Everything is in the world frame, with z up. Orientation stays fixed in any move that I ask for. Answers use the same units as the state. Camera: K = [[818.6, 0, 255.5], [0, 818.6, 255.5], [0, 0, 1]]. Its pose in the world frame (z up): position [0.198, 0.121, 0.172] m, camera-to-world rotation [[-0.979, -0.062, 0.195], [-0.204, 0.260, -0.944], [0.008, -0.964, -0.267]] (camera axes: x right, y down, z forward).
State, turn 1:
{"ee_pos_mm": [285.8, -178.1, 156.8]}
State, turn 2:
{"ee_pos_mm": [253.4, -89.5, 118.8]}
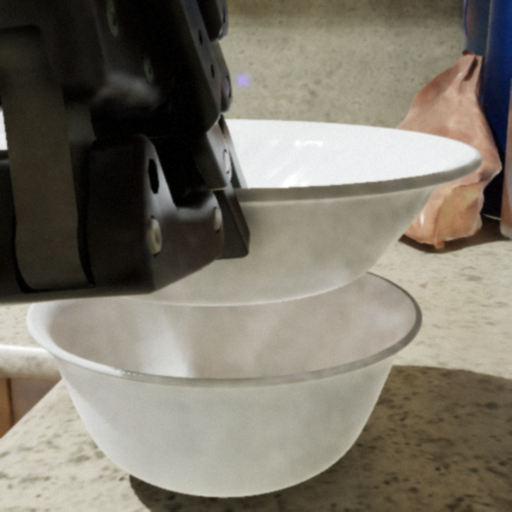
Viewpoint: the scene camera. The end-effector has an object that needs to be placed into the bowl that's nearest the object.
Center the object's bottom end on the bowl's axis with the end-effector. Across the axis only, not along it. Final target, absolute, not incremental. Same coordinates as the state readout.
[251.8, -98.1, 118.8]
